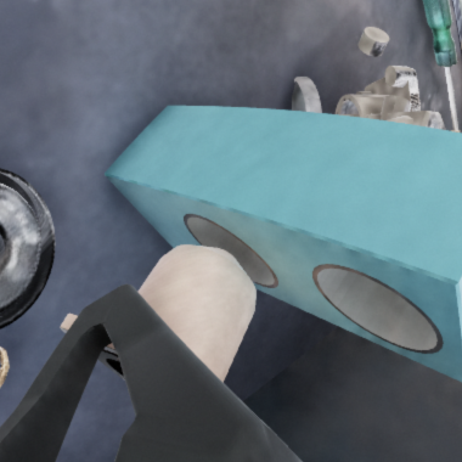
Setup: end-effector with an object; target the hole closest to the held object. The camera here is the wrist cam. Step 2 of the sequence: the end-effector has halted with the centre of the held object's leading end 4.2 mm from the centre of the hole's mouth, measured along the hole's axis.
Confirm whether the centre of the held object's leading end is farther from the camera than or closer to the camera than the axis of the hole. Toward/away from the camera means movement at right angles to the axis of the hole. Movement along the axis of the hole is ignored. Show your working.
Leading end at [223, 257], hole at [229, 252]
Gap along the axis ≈ 4.2 mm
Pushed straight in, it lands at [231, 246]
Its miss has a component of 5.7 px closer to the camera
Scale that way ≈ 0.85 px/mm
Offset = 5.7 / 0.85 = 6.7 mm
So: Closer
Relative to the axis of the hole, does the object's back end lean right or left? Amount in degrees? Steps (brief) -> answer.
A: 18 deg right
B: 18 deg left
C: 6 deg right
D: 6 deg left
Leading end at [223, 257]
20 mm back along its center line: [190, 314]
If it were straight, that would be at [182, 312]
The difference has a component of 7.8 px right
At about 3.58 px/mm, that's 7.8 / 3.58 = 2.2 mm
Its back end leans asin(2.2 / 20) = 6° that way, so its leading end points left
So: C
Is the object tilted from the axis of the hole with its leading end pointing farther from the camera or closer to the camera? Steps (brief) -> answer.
If it were straight, the object would be seen about 76° from end-on
It's seen about 63° from end-on
Its back end leans 76 - 63 = 13° closer to the camera, so its leading end points farther from the camera
So: Farther
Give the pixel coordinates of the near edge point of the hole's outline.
[239, 240]
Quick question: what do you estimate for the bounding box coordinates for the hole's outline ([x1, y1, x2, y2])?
[187, 217, 274, 285]
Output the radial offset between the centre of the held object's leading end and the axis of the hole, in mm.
6.6 mm
